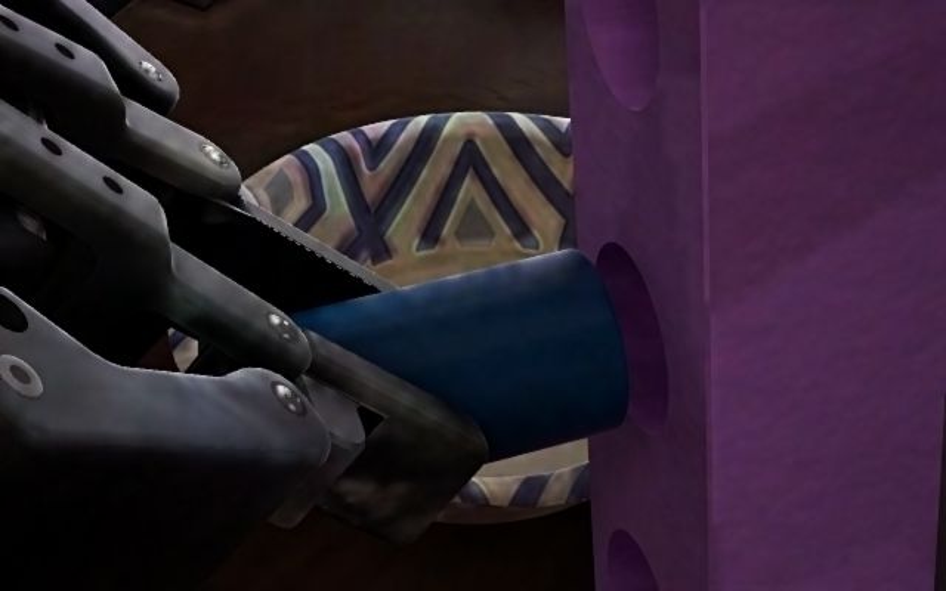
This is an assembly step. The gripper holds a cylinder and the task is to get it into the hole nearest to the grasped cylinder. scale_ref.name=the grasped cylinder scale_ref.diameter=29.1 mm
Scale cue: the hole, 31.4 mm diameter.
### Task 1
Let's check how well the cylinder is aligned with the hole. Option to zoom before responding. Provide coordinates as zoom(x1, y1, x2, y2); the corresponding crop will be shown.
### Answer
zoom(340, 50, 810, 520)
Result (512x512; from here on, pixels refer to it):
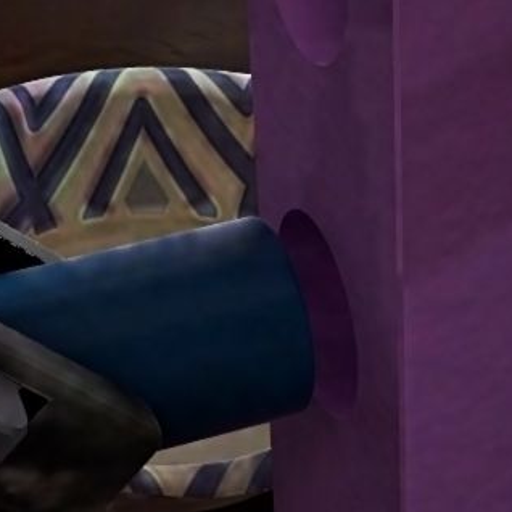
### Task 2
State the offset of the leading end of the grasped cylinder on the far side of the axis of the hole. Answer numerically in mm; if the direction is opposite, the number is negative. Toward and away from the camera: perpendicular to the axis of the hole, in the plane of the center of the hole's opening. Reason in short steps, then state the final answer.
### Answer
Leading end at [279, 314], hole at [315, 314]
Gap along the axis ≈ 6.8 mm
Pushed straight in, it lands at [323, 304]
Its miss has a component of 9.7 px towards the camera
Scale that way ≈ 2.13 px/mm
Offset = 9.7 / 2.13 = 4.6 mm
Answer: -4.6
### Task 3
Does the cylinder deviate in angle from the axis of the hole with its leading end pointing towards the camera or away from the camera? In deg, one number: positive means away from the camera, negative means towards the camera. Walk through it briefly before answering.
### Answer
Leading end at [279, 314]
20 mm back along its center line: [146, 346]
If it were straight, that would be at [146, 344]
The difference has a component of 0.0 px away from the camera
At about 1.6 px/mm, that's 0.0 / 1.6 = 0.0 mm
Its tail end leans asin(0.0 / 20) = 0° that way
Answer: 0
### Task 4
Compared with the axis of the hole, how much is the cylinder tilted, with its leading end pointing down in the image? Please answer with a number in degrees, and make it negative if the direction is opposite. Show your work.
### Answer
Leading end at [279, 314]
20 mm back along its center line: [146, 346]
If it were straight, that would be at [146, 344]
The difference has a component of 1.9 px down in the image
At about 7.12 px/mm, that's 1.9 / 7.12 = 0.3 mm
Its tail end leans asin(0.3 / 20) = 1° that way, so its leading end points up in the image
Answer: -1
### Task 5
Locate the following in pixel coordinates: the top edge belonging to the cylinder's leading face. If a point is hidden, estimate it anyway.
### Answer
[254, 215]
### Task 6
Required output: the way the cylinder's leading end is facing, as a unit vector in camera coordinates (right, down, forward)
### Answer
[0.95, -0.22, 0.23]
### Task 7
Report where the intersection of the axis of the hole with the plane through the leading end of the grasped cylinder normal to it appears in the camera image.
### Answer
[272, 324]
